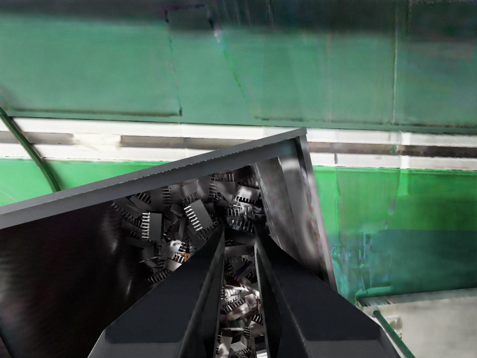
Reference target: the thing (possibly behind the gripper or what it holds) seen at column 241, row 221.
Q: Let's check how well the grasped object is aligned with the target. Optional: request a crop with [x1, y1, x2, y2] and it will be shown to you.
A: [200, 160, 300, 260]
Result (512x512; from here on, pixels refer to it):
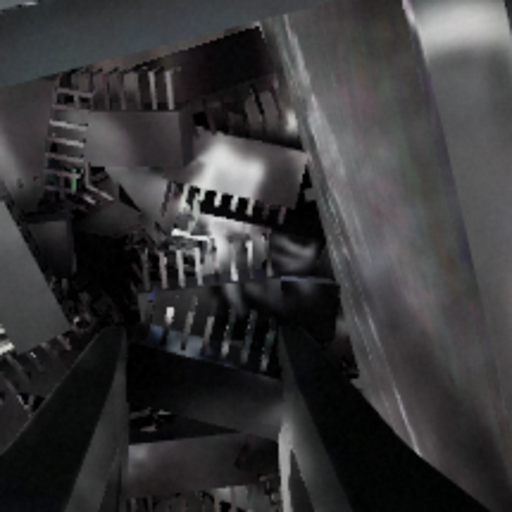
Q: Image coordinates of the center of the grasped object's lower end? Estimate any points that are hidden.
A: (213, 350)
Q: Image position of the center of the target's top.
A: (212, 314)
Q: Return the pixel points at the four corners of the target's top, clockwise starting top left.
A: (137, 293), (281, 277), (287, 334), (144, 351)
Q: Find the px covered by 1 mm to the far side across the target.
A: 6.7
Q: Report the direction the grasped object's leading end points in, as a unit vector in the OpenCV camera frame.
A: [0.12, -0.26, 0.96]
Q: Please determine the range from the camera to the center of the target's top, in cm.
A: 12.7 cm
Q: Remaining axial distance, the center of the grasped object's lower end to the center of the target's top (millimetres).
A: 13 mm
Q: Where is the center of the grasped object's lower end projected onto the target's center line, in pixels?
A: (217, 351)
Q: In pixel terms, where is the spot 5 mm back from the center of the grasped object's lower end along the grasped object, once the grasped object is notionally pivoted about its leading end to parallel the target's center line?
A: (215, 367)
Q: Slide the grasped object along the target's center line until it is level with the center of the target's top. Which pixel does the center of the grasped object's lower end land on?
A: (209, 313)
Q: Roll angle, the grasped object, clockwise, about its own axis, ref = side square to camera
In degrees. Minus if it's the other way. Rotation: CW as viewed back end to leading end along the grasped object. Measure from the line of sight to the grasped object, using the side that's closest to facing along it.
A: 2
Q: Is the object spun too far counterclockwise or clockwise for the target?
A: Clockwise
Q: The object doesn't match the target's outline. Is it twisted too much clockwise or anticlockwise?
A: clockwise
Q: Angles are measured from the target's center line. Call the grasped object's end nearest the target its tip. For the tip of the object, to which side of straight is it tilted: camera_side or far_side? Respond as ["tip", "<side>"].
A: ["tip", "camera_side"]
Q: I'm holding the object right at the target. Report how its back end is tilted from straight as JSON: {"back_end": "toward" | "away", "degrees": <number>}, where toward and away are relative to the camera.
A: {"back_end": "away", "degrees": 7}
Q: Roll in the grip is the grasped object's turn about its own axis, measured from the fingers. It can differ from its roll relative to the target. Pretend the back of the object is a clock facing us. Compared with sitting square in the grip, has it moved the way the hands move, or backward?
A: It has moved the way the hands move, 12°.
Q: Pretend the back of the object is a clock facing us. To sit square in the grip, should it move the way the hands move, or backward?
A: It should move backward, 12°.
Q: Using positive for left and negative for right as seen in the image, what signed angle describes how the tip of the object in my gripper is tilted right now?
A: -10°
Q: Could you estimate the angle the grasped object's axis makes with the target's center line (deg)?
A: 12
